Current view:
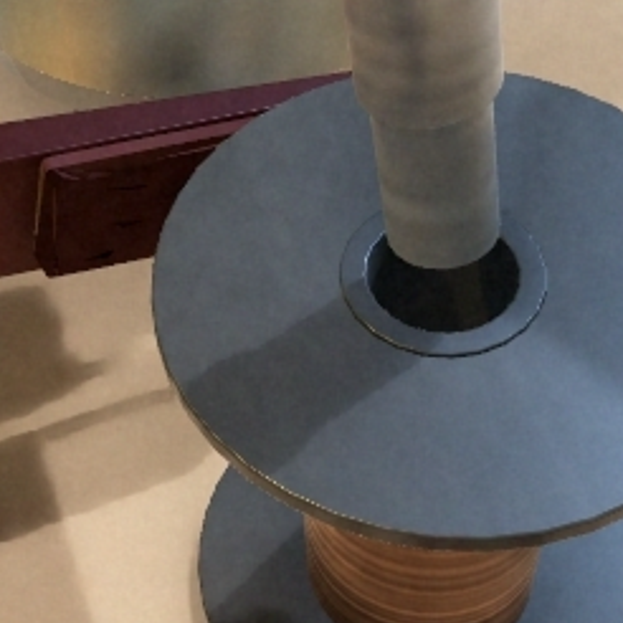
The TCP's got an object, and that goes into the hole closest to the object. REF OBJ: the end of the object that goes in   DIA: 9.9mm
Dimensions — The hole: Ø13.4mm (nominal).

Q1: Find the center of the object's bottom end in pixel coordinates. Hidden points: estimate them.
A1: [443, 236]
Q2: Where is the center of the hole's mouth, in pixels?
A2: [441, 272]
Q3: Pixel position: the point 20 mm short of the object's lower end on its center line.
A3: [427, 70]
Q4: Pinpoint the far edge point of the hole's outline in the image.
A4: [446, 215]
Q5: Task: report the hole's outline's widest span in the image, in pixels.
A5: 151 px
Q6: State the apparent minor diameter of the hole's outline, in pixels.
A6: 115 px
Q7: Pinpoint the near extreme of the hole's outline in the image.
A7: [436, 331]
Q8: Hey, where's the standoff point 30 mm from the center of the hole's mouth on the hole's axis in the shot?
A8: [460, 48]
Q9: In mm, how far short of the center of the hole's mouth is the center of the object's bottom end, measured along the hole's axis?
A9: 5.6 mm
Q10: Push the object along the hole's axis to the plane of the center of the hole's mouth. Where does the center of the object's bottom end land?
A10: [440, 272]
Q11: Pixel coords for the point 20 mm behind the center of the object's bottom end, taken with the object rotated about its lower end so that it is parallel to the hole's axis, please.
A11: [455, 87]
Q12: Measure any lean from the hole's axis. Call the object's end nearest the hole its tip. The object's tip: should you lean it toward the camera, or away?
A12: away
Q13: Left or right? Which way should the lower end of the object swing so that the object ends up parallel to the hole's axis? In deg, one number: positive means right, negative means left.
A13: -7
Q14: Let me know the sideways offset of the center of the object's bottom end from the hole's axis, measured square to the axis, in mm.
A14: 0.1 mm
